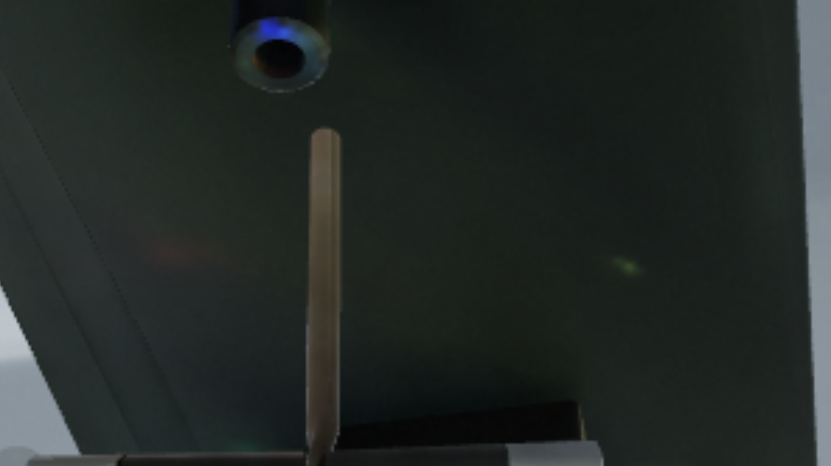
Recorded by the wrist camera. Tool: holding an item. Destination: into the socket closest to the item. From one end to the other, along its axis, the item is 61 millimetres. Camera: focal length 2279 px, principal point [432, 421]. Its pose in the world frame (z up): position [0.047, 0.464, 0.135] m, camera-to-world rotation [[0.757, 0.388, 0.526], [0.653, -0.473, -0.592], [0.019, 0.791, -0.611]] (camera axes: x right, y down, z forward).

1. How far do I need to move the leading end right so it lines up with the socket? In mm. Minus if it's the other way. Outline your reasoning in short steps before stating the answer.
Leading end at [325, 137], socket at [279, 59]
Gap along the axis ≈ 7.2 mm
Pushed straight in, it lands at [326, 62]
Its miss has a component of 47.3 px right
Scale that way ≈ 14.63 px/mm
Offset = 47.3 / 14.63 = 3.2 mm
Answer: -3.2
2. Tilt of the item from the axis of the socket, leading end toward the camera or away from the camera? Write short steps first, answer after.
Leading end at [325, 137]
20 mm back along its center line: [323, 346]
If it were straight, that would be at [322, 370]
The difference has a component of 22.5 px toward the camera
At about 10.39 px/mm, that's 22.5 / 10.39 = 2.2 mm
Its tail end leans asin(2.2 / 20) = 6° that way, so its leading end points away from the camera
Answer: Away
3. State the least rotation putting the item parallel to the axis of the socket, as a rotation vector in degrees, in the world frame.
[5, 4, 0]
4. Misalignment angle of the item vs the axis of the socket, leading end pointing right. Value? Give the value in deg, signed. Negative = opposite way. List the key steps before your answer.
Leading end at [325, 137]
20 mm back along its center line: [323, 346]
If it were straight, that would be at [322, 370]
The difference has a component of 0.1 px right
At about 16.43 px/mm, that's 0.1 / 16.43 = 0.0 mm
Its tail end leans asin(0.0 / 20) = 0° that way
Answer: 0
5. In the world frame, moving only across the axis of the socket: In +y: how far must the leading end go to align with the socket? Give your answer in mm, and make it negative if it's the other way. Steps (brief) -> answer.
Move right ≈ -3.2 mm, along [0.80, 0.61, 0.00]
Move away from the camera ≈ -0.2 mm, along [0.61, -0.80, 0.00]
y: -3.2 × 0.61 + -0.2 × -0.8 = -1.8 mm
Answer: -1.8
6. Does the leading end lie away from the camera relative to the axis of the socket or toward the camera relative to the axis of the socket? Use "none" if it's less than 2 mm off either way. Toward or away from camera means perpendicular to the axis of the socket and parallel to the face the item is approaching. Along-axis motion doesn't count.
none
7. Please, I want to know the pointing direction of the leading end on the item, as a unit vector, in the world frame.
[0.07, -0.09, -0.99]
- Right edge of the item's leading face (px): [340, 137]
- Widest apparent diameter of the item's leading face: 30 px
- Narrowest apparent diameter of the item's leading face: 23 px
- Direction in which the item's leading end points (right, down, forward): [-0.03, -0.72, 0.69]
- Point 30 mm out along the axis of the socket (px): [268, 404]
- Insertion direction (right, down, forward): [-0.02, -0.79, 0.61]
